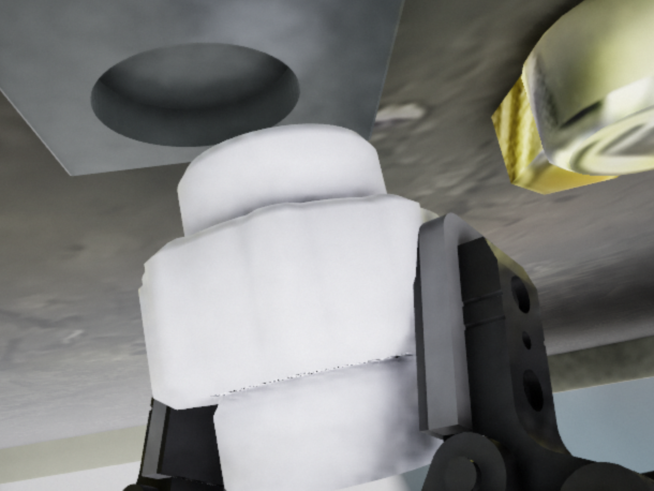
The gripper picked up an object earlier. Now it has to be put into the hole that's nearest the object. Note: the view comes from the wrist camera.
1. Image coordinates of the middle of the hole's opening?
[198, 101]
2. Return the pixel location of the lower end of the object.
[276, 165]
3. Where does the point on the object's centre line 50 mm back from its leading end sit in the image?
[323, 399]
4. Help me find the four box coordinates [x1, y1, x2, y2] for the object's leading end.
[180, 121, 369, 199]
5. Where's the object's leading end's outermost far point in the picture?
[276, 196]
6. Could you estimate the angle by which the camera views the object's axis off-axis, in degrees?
68.7°
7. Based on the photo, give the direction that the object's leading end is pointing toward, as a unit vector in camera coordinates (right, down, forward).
[-0.21, -0.95, 0.25]
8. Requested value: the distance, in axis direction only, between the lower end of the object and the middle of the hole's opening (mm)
17 mm
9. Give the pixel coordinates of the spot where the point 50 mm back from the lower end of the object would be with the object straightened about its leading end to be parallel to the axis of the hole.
[310, 401]
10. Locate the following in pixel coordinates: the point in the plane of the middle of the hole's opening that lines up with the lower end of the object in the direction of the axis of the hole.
[266, 95]
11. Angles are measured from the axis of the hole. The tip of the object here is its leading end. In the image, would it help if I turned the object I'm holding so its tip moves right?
Yes
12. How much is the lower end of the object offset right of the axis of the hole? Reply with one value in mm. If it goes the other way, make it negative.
15
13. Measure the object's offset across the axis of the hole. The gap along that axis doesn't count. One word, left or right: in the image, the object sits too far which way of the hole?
right
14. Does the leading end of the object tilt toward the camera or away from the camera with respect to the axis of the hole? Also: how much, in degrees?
toward, 1.9°
